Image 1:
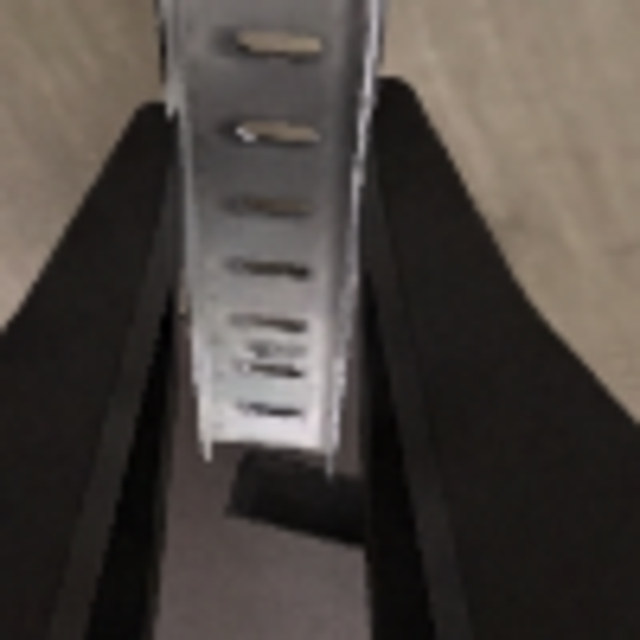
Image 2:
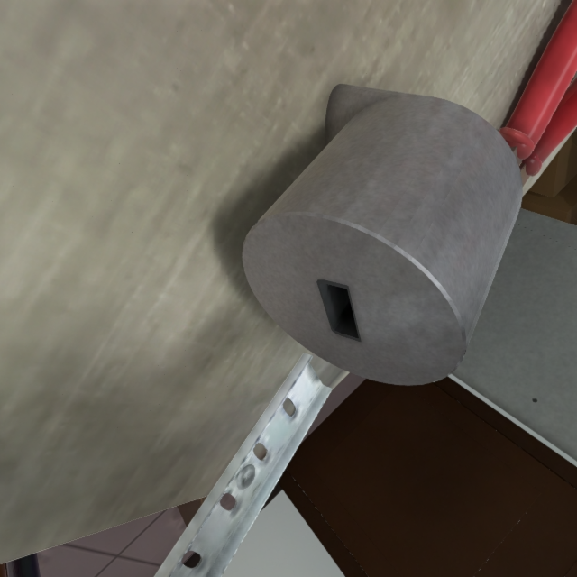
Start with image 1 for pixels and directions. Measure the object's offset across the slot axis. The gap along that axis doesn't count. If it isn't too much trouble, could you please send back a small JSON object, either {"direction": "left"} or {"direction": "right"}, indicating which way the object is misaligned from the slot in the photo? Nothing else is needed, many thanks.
{"direction": "left"}

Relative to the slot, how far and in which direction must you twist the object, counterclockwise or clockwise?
Twist it 8° clockwise.

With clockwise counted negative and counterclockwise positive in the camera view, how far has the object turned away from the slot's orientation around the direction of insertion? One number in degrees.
+8°

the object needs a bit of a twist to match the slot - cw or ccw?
cw

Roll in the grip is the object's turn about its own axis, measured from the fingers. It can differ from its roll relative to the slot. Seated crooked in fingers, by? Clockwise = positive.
+5°

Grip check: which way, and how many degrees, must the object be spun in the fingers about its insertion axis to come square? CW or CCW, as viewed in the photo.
CCW 5°

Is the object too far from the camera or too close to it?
Too far from the camera, by 0.9 mm.

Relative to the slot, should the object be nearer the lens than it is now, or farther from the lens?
Nearer

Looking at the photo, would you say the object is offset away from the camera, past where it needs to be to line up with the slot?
Yes

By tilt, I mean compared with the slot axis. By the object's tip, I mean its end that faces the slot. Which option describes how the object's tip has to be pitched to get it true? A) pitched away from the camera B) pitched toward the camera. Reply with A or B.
A

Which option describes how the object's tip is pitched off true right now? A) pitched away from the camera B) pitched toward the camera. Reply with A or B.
B

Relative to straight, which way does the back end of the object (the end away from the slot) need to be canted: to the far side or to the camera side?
Camera side
